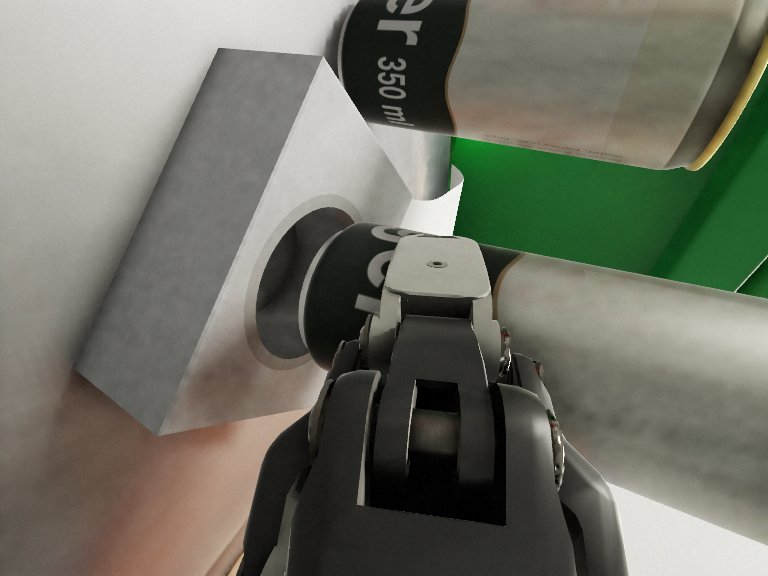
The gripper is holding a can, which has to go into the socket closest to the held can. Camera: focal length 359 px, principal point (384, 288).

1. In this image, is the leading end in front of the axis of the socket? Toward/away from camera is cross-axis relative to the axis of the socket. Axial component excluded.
No

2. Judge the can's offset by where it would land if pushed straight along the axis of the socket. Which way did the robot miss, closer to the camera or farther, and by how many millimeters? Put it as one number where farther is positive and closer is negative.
+3.0 mm

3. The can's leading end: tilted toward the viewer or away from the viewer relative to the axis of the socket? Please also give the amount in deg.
Toward, 0.5 degrees

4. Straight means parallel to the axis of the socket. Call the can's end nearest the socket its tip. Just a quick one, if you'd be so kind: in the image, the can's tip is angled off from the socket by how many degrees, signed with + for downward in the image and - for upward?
+5.3°

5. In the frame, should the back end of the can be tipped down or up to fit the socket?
down

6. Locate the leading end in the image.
(337, 292)

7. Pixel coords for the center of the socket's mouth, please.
(317, 285)

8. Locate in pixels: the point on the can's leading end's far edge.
(362, 303)

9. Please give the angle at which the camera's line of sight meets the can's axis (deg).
60.2 degrees

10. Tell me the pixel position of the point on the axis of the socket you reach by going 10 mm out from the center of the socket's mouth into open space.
(338, 294)

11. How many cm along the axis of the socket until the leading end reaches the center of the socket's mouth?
0.75 cm

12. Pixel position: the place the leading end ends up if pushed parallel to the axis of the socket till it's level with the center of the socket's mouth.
(321, 286)

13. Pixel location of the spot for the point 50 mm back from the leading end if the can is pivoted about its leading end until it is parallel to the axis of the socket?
(459, 342)
